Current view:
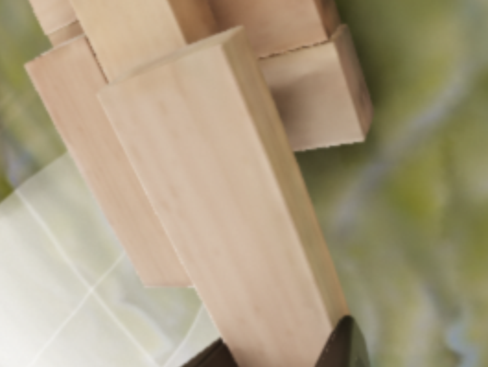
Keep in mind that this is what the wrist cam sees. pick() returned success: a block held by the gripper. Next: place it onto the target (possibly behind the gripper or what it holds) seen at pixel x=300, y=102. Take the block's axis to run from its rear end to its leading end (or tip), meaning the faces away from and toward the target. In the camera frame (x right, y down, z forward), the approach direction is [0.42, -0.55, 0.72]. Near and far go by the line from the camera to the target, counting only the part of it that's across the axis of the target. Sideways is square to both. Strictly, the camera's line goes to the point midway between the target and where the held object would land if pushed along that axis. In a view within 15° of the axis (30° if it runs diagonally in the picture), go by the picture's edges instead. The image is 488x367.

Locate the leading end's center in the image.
(257, 216)
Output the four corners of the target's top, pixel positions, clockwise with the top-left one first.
(233, 64), (335, 39), (366, 142), (269, 156)
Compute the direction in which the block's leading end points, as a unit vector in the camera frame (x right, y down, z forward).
[0.29, -0.50, 0.82]
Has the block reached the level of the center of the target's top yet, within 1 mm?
No
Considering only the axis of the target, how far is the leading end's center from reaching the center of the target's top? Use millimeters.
25 mm
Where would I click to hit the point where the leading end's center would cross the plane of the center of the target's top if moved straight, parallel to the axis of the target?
(293, 156)
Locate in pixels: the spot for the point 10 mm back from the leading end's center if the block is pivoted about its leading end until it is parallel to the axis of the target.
(239, 246)
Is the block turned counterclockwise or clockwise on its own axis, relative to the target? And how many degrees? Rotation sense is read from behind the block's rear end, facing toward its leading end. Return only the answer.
Counterclockwise, 2°
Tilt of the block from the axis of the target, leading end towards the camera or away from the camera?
Away
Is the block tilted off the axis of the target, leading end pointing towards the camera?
No
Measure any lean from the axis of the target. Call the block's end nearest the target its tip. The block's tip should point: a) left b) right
b
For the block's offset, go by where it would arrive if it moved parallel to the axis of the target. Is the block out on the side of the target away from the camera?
Yes
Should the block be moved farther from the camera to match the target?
No
